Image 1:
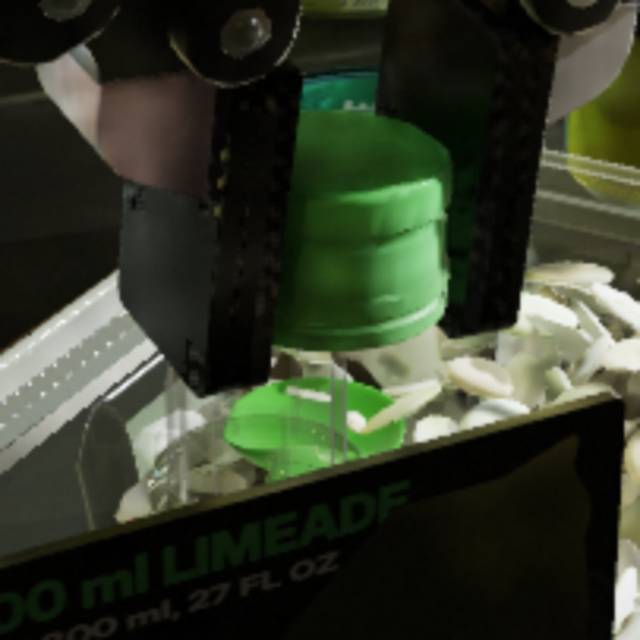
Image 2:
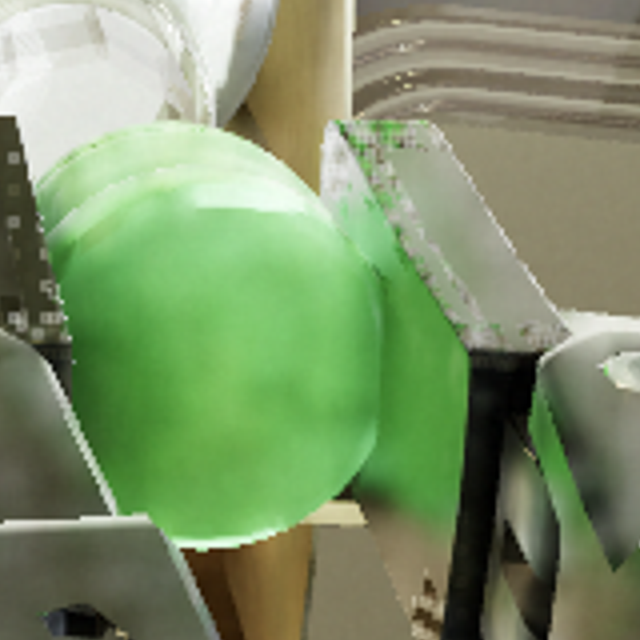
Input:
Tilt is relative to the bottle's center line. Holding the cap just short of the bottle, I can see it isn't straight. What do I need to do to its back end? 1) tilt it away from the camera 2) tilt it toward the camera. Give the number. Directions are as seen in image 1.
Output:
2
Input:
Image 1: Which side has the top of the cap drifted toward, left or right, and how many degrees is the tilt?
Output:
Right, 2°
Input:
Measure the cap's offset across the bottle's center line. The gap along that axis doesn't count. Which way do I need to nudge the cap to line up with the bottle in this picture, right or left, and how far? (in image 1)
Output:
Left, 8 mm
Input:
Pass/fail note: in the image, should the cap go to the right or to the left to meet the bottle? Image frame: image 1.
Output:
To the left
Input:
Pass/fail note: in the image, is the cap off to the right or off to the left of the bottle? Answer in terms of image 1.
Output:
Off to the right
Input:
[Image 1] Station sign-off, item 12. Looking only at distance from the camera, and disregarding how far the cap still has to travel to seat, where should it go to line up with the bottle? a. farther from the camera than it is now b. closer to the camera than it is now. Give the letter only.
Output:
a
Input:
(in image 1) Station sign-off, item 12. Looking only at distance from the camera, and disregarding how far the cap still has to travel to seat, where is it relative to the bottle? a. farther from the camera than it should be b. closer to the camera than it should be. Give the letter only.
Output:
b
